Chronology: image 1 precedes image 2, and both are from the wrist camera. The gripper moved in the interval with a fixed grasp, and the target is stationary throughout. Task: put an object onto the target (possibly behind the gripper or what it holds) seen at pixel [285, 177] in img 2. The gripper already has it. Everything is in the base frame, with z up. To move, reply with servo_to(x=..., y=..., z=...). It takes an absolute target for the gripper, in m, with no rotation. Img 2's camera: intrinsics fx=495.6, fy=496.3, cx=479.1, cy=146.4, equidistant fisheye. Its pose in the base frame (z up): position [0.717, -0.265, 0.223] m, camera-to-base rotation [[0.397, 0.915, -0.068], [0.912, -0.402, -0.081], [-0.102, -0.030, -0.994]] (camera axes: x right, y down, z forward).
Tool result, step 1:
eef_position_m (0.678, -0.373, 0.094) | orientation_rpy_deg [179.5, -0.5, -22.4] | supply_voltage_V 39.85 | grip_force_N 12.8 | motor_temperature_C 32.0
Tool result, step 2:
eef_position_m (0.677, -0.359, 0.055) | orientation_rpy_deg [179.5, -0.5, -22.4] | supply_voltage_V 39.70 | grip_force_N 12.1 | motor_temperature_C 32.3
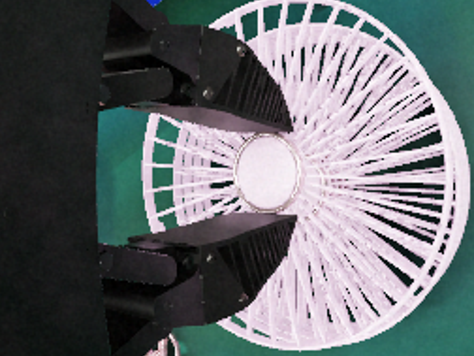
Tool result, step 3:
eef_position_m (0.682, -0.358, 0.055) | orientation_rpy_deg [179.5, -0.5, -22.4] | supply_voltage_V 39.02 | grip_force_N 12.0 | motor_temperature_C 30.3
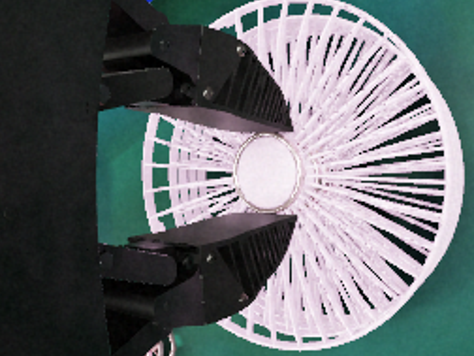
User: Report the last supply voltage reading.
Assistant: 39.02 V
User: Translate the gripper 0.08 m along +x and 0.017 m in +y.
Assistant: servo_to(x=0.762, y=-0.341, z=0.055)
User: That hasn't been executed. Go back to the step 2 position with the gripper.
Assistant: servo_to(x=0.677, y=-0.359, z=0.055)
